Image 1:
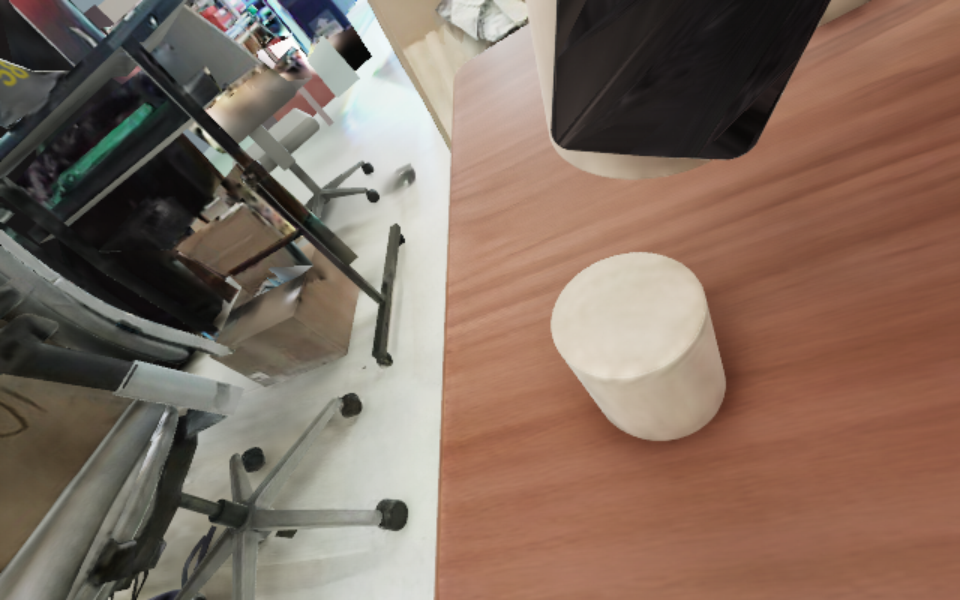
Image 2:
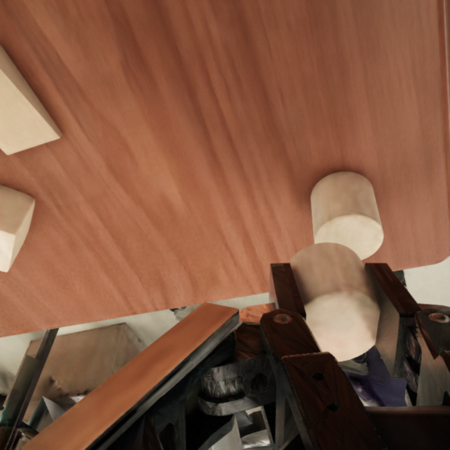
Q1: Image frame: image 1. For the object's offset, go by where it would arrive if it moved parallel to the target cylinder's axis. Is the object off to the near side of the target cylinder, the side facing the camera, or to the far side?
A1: far
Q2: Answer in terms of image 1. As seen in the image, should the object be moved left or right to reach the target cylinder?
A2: Left
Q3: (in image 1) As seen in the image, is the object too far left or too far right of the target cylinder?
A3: Too far right
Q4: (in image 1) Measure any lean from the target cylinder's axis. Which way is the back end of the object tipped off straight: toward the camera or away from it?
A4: The back end is tipped toward the camera.
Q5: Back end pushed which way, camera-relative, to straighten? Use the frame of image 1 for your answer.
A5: Away from the camera.
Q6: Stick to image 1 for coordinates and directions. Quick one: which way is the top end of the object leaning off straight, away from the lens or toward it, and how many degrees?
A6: Toward the lens, 6.9°
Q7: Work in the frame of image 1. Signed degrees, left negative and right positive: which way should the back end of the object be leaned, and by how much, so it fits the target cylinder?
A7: -12.3°
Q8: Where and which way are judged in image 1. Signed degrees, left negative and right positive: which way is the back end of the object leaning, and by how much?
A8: +12.3°
